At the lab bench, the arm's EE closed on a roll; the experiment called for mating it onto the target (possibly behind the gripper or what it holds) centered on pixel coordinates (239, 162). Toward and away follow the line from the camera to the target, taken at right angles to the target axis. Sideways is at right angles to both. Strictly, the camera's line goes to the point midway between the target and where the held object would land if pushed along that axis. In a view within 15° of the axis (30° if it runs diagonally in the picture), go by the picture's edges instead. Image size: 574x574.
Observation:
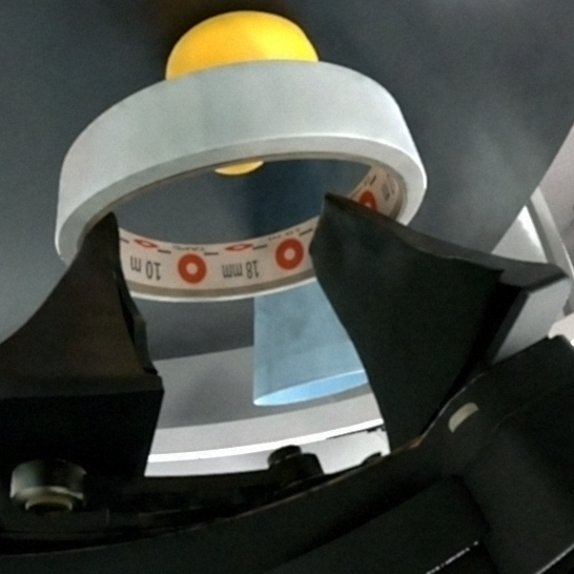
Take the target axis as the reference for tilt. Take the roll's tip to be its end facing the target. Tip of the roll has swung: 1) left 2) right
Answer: 2
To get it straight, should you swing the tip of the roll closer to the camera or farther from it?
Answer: farther
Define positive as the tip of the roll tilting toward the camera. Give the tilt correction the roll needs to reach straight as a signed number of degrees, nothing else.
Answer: -3
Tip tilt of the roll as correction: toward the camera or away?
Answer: As correction, the tip should be tilted 3° away from the camera.
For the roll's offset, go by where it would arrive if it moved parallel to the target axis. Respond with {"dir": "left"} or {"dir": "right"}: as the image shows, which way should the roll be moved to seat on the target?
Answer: {"dir": "right"}
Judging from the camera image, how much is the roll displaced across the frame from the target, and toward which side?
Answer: 2 mm toward the left
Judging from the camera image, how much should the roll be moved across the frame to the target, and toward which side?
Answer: 2 mm toward the right
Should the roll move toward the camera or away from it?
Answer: away
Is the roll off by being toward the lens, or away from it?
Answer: Toward the lens, 2 mm.
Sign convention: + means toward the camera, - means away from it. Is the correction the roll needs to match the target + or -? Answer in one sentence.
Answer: The correction is -.
